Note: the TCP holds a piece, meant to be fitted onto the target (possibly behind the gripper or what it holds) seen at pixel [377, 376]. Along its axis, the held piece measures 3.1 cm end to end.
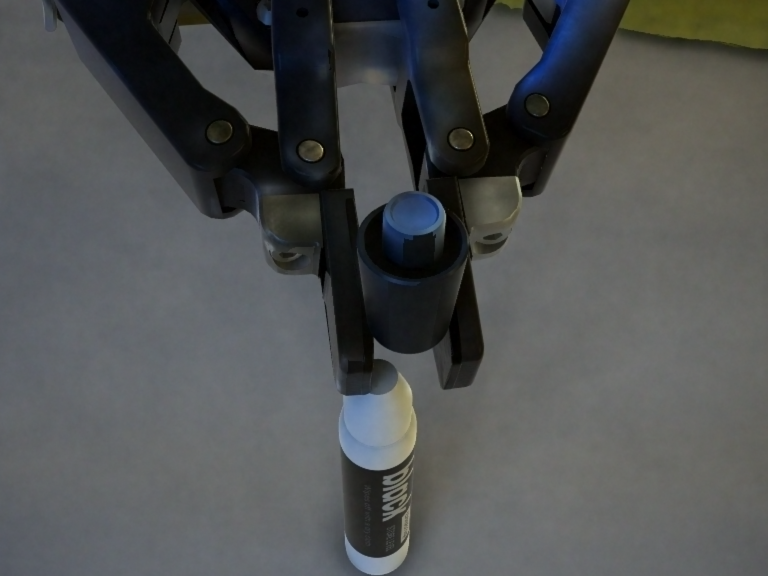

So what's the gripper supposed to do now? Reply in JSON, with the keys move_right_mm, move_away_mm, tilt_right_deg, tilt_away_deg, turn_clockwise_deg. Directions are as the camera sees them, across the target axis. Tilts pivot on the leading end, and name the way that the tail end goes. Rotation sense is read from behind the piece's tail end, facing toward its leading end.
{"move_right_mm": -5.5, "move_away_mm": -3.5, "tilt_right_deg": 0, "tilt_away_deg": -6, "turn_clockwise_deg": 0}
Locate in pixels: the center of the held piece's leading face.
(408, 321)
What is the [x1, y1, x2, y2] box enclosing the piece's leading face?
[366, 288, 449, 355]
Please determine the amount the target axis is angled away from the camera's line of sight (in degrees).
26 degrees
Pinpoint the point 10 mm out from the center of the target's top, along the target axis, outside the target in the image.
(378, 353)
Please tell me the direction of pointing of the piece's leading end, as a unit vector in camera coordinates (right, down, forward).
[-0.01, 0.60, 0.80]
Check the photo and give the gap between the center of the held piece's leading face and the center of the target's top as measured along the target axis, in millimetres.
16.5 mm
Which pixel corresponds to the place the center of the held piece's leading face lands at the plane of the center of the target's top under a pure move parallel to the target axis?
(405, 361)
